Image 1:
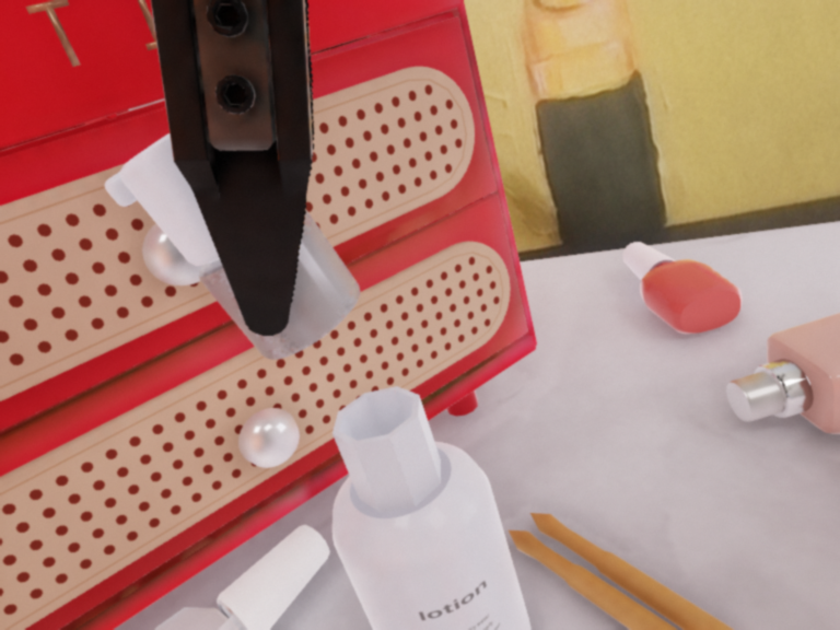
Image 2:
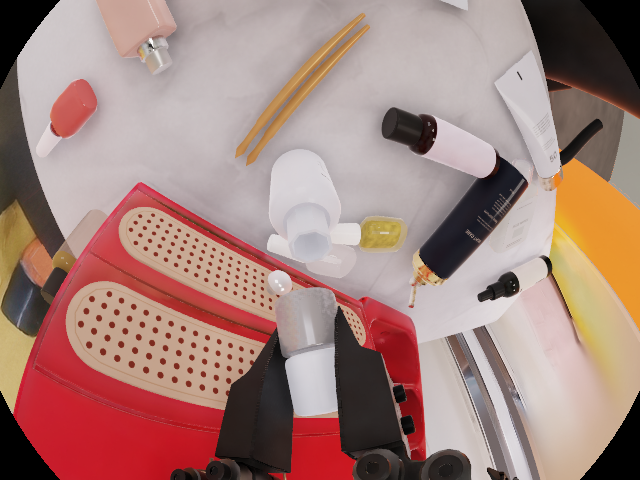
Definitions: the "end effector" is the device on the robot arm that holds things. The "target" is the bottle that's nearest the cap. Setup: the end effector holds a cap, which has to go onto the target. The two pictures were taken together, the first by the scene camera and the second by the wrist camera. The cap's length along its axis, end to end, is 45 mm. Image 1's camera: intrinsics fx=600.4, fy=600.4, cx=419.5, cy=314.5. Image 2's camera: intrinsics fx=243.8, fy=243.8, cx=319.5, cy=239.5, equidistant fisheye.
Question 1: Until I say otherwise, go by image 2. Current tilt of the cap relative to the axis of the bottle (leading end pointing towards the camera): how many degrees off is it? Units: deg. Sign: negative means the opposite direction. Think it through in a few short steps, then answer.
If it were straight, the cap would be seen about 54° from end-on
It's seen about 69° from end-on
Its back end leans 69 - 54 = 15° further from the camera, so its leading end points nearer to the camera
Final answer: 15
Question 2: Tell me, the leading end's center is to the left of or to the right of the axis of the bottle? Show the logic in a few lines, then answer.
Leading end at (304, 299), bottle at (310, 247)
Gap along the axis ≈ 21.4 mm
Pushed straight on, it lands at (299, 262)
Its miss has a component of 13.2 px to the left
Scale that way ≈ 2.2 px/mm
Offset = 13.2 / 2.2 = 6.0 mm
Final answer: left
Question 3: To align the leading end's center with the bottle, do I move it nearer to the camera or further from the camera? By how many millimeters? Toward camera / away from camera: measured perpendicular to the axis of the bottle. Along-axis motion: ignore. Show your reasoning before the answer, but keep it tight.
Image 2: leading end at (304, 299), bottle at (310, 247)
Image 1: leading end at (313, 321), bottle at (376, 413)
Let g be the gap along the axis, d the offset away from image 2's camera, and s the offset to the right in image 2
s ≈ -6.0 mm
In image 2 it looks 20.8 mm out along the axis: 0.67 g + 0.74 d + 0.03 s = 20.8
In image 1 it looks -5.8 mm across the axis (right is positive): -0.92 d - 0.4 s = -5.8
Solving: g = 21.5 mm, d = 8.9 mm
Final answer: nearer, 8.9 mm
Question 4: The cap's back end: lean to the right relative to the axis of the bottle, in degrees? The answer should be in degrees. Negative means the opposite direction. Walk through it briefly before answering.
Leading end at (304, 299)
30 mm back along its center line: (319, 372)
If it were straight, that would be at (313, 368)
The difference has a component of 5.5 px to the right
At about 2.84 px/mm, that's 5.5 / 2.84 = 1.9 mm
Its back end leans asin(1.9 / 30) = 4° that way, so its leading end points to the left
Final answer: 4
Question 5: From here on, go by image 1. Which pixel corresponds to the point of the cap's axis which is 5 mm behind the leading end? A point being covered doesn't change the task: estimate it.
(299, 303)
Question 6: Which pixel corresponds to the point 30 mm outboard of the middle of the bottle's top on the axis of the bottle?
(330, 290)
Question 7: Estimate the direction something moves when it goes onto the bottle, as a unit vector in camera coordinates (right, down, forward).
[0.27, 0.87, 0.42]
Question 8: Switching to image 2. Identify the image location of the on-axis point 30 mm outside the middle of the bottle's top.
(320, 302)
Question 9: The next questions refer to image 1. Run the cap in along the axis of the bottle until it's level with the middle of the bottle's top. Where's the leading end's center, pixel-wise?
(345, 403)
